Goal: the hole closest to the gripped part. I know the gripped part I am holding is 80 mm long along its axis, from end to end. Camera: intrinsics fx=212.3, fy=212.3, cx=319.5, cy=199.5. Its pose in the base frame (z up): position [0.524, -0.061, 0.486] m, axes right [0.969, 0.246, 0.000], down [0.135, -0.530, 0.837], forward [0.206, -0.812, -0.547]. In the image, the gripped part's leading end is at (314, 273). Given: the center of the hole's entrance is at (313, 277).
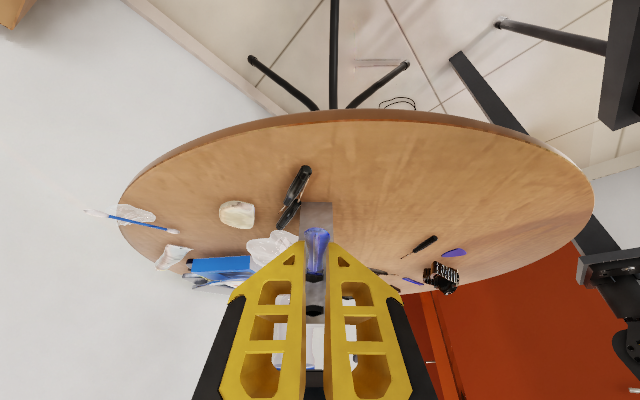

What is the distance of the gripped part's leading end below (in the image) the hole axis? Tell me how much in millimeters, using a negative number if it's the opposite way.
-2.9

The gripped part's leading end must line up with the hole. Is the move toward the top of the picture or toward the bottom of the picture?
Down

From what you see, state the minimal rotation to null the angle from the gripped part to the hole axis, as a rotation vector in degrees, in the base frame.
[-3, -1, 0]

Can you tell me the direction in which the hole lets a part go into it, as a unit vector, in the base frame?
[0.22, -0.98, 0.00]

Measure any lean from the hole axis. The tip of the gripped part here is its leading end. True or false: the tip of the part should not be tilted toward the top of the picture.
True

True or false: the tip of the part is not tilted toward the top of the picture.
False

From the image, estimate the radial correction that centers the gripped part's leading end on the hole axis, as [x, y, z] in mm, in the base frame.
[-0.8, -0.2, 2.9]

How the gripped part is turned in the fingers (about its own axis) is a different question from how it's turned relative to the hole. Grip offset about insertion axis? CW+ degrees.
+7°

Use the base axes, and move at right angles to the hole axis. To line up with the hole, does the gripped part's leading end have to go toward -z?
No
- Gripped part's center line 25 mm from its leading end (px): (315, 265)
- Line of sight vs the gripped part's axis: 11°
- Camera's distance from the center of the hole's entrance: 16.0 cm
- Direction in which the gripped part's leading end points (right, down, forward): [-0.03, 0.50, 0.87]
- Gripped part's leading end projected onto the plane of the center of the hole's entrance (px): (314, 273)
